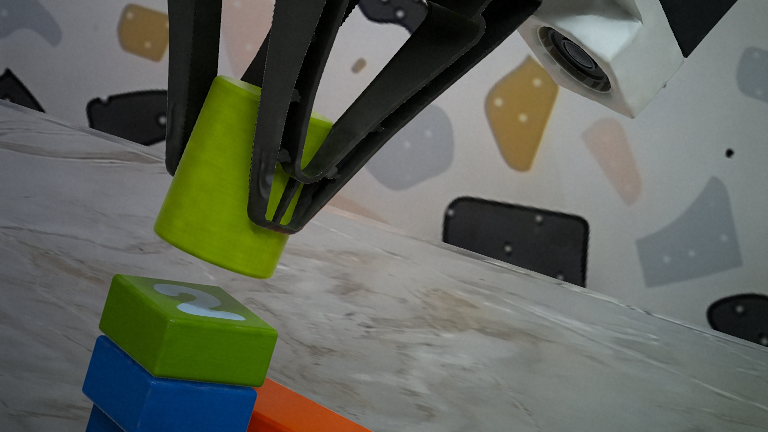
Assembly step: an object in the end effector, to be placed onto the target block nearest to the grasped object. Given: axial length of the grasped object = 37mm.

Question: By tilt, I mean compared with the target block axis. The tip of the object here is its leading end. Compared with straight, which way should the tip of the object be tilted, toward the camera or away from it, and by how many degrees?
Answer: Away from the camera, 6°
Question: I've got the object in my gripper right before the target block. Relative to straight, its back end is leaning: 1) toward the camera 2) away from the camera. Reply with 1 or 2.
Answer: 2
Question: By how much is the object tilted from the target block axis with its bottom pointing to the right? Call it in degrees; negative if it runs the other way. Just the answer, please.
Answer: -6
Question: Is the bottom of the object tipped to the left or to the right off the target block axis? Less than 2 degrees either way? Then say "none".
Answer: left
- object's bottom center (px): (211, 255)
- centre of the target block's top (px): (196, 301)
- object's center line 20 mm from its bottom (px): (245, 171)
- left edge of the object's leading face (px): (151, 230)
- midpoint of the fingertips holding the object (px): (231, 205)
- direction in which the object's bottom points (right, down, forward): [-0.39, 0.92, 0.10]
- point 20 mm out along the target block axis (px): (221, 216)
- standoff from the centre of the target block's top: 11 mm
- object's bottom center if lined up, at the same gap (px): (210, 255)
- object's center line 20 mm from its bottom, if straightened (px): (236, 170)
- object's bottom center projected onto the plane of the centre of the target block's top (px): (197, 301)
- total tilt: 9 degrees
